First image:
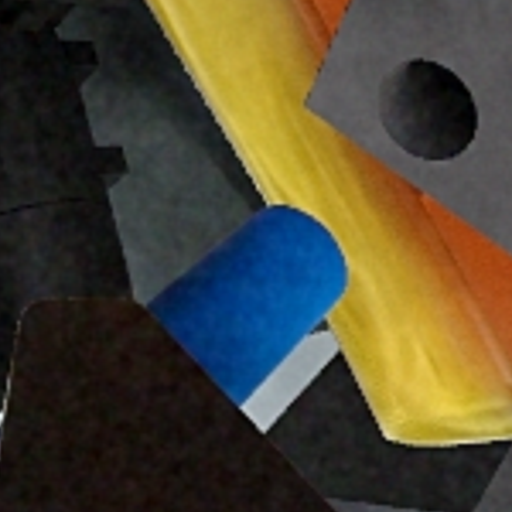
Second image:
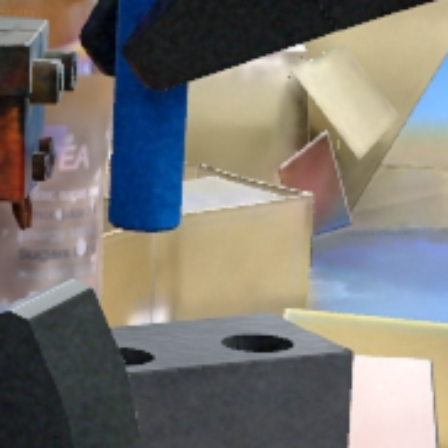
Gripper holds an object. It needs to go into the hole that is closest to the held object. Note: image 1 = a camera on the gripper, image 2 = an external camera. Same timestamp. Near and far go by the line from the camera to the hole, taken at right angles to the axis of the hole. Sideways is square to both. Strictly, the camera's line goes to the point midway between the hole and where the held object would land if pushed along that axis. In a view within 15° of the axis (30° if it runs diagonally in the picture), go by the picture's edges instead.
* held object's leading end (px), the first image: (299,254)
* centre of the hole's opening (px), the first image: (425,110)
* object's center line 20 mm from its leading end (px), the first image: (198,349)
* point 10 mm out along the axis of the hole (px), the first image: (392,138)
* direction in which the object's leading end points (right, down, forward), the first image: [0.56, -0.37, 0.74]
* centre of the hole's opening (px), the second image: (117,356)
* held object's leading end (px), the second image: (144,225)
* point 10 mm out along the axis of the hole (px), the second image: (118,308)
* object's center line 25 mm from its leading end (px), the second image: (150,98)
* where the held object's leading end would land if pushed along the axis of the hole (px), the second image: (139,366)
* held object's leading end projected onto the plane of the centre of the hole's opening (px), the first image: (405,158)

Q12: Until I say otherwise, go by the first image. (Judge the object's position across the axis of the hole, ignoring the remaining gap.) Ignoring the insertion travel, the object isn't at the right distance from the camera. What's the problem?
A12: It's too far from the camera.

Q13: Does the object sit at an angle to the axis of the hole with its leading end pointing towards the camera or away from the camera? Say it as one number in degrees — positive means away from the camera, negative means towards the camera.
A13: 0

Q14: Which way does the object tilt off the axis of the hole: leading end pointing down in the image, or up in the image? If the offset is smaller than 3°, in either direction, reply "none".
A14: none
